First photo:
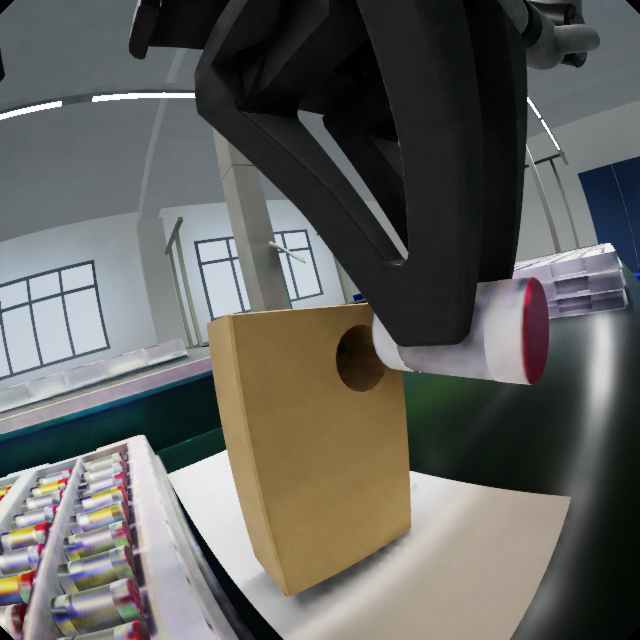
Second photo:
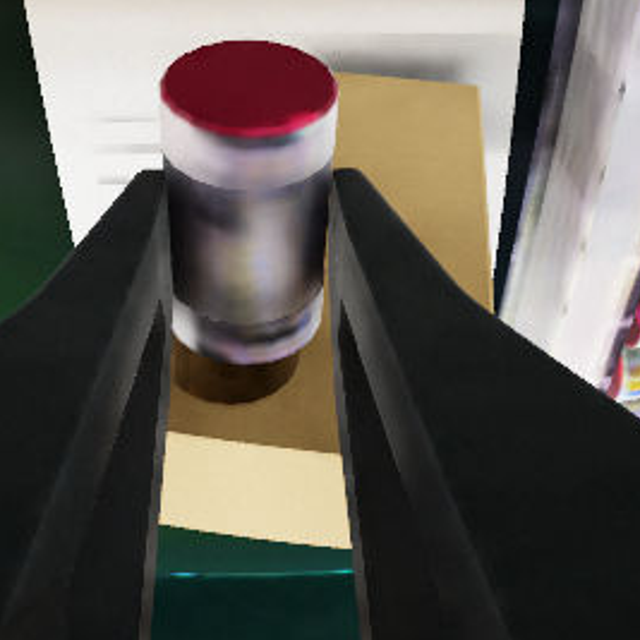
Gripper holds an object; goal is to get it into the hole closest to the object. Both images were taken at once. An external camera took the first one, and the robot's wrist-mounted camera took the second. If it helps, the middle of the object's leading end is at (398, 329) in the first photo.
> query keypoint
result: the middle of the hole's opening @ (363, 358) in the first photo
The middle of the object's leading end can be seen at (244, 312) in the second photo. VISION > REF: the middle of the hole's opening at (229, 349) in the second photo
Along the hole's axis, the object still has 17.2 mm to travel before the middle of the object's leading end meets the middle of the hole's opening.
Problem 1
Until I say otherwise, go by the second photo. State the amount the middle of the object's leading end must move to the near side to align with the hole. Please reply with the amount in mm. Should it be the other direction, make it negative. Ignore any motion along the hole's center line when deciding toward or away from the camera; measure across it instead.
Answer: -7.5
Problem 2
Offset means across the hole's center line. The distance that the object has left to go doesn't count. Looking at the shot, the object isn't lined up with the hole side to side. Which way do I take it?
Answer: Left
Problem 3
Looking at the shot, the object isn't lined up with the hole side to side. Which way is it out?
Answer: Right
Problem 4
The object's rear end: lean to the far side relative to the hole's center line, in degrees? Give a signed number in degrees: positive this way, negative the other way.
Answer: +5
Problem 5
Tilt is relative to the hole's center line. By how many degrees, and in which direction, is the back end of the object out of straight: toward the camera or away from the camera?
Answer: 5°, away from the camera
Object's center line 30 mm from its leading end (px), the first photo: (520, 330)
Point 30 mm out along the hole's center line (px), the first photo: (451, 357)
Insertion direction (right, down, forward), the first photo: [-0.54, 0.10, 0.84]
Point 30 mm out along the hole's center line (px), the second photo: (235, 195)
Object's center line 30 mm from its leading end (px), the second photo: (248, 111)
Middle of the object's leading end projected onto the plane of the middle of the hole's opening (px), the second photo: (239, 392)
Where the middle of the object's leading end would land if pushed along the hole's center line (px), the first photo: (353, 334)
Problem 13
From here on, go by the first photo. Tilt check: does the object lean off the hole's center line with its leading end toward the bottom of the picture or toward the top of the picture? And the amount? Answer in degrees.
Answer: Up, 5 degrees
